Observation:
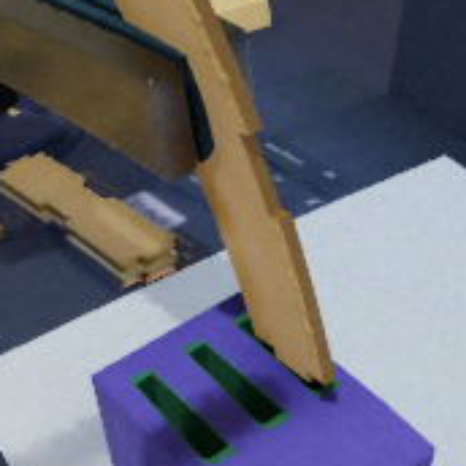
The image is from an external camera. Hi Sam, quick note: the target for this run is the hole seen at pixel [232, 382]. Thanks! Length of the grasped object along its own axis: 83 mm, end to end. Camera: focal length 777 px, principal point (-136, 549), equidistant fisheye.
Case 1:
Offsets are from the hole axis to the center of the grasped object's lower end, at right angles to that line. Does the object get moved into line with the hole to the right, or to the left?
left
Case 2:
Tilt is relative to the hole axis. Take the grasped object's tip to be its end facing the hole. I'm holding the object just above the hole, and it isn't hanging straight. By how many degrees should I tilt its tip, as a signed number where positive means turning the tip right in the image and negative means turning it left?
-13°
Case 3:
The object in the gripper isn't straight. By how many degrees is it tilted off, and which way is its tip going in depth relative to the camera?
4°, tip toward the camera
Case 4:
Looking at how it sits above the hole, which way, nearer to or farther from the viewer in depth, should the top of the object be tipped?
Toward the viewer
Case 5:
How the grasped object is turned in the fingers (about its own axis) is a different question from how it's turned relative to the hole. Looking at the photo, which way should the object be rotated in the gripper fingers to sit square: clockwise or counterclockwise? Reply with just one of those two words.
counterclockwise
